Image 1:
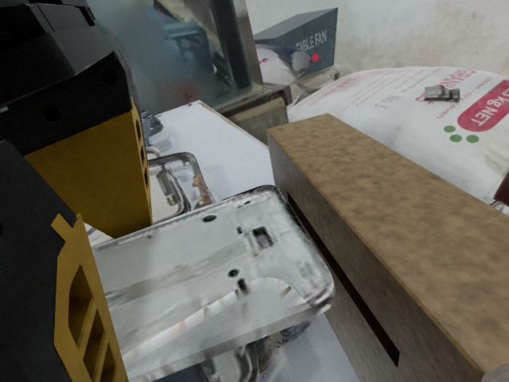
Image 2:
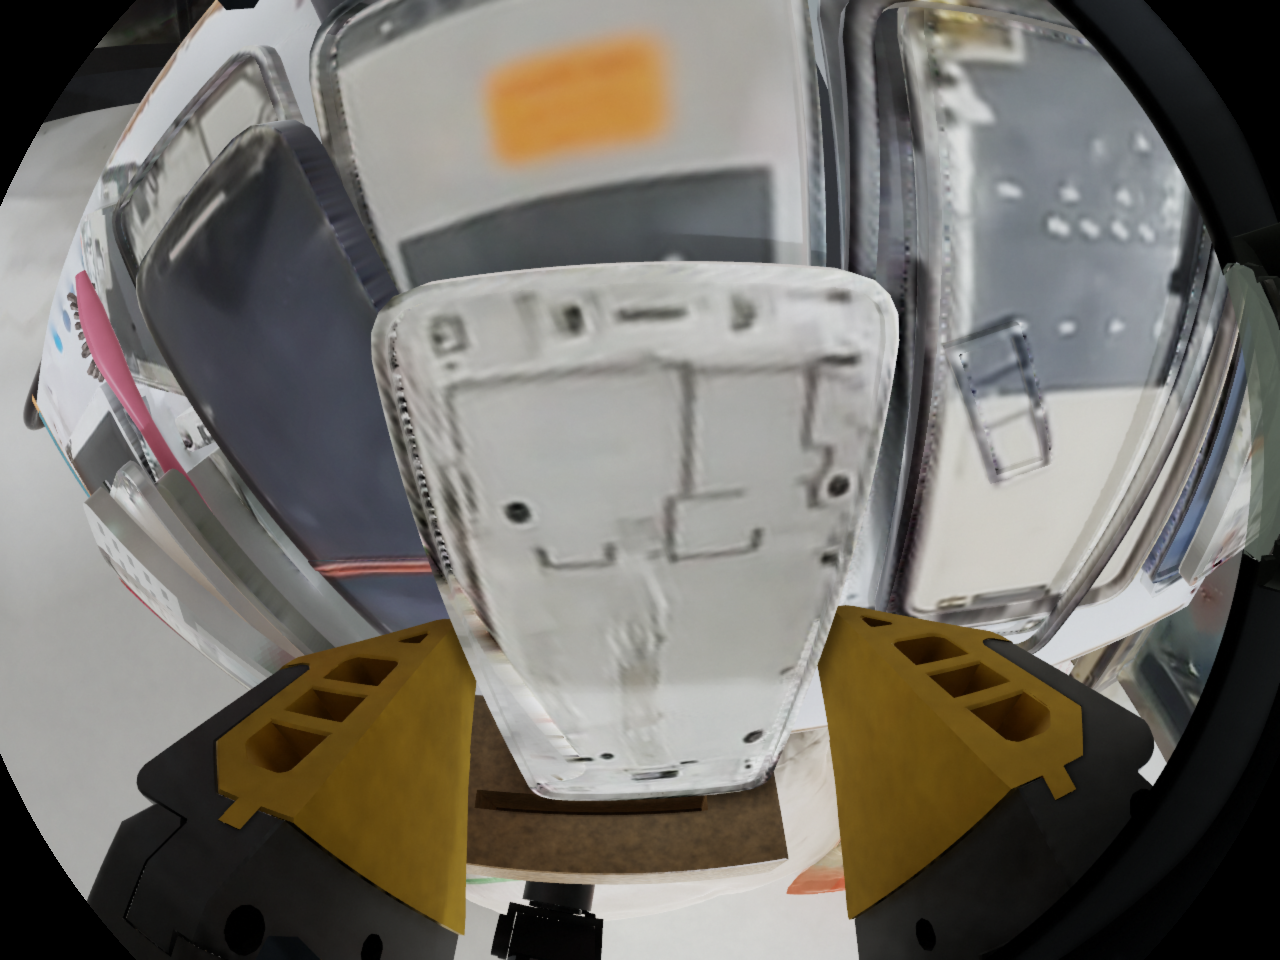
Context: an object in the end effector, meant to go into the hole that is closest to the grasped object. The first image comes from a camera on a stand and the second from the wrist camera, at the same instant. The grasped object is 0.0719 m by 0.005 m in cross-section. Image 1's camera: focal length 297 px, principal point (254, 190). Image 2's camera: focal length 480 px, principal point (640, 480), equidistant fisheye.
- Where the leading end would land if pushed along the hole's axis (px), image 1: (303, 226)
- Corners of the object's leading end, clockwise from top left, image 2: (549, 786), (751, 776), (754, 789), (548, 799)
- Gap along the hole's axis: 1.1 mm
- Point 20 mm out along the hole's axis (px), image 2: (578, 787)
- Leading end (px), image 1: (300, 227)
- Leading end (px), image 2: (651, 792)
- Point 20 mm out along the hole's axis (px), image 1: (267, 270)
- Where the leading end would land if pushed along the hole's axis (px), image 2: (651, 793)
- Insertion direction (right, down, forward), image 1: [0.95, -0.28, 0.12]

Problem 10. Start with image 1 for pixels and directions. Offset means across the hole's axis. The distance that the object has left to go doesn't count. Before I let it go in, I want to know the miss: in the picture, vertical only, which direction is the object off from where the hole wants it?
Up

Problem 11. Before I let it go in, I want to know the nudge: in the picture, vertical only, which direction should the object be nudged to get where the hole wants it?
Down

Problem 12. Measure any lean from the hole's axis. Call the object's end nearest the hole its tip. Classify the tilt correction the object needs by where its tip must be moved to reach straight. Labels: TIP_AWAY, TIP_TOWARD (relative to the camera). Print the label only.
TIP_AWAY

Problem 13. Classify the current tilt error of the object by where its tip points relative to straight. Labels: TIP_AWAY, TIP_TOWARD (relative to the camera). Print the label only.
TIP_TOWARD
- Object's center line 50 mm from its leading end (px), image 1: (178, 273)
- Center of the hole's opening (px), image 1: (325, 252)
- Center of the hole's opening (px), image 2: (588, 805)

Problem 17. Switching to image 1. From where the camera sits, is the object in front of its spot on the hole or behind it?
behind

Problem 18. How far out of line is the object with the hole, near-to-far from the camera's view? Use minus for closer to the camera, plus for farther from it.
+16.9 mm

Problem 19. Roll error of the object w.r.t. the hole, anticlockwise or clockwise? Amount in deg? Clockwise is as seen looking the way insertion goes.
Anticlockwise, 0.7°

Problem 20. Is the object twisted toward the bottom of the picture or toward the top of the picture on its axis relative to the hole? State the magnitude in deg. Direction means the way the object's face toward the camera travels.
Up, 0.7°
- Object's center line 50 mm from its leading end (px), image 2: (648, 712)
